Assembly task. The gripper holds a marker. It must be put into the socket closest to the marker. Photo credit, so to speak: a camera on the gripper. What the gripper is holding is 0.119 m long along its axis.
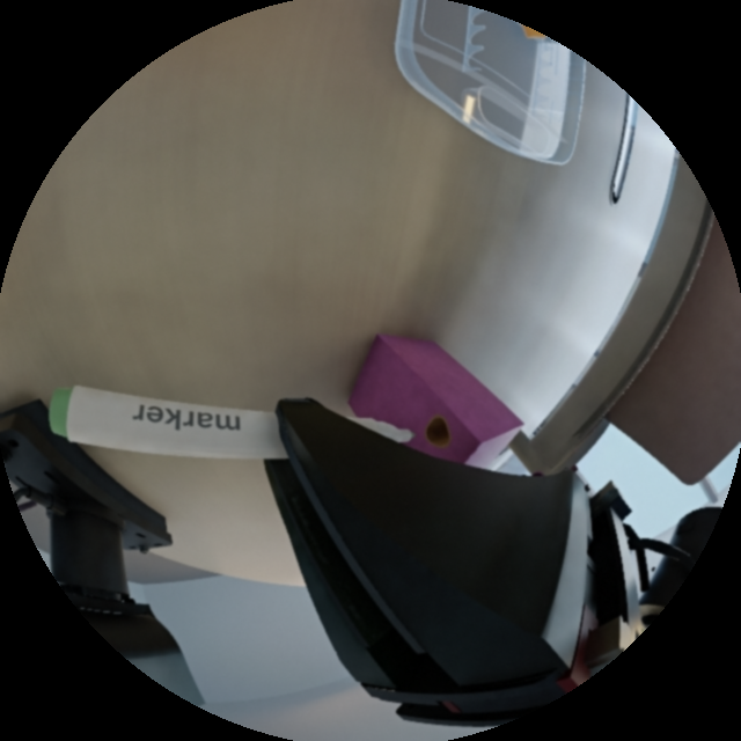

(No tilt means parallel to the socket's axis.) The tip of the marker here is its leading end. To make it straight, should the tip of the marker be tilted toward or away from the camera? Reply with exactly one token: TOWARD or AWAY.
TOWARD
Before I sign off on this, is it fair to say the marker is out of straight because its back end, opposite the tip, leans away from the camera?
No
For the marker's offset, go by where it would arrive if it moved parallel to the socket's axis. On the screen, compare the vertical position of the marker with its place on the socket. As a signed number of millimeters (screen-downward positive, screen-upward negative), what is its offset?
-1 mm
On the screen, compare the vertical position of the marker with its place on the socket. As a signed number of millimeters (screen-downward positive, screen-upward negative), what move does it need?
+1 mm
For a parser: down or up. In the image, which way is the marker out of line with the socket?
up
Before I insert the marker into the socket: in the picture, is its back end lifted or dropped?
Lifted
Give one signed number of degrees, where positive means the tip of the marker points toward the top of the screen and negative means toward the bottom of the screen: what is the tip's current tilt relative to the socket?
-6
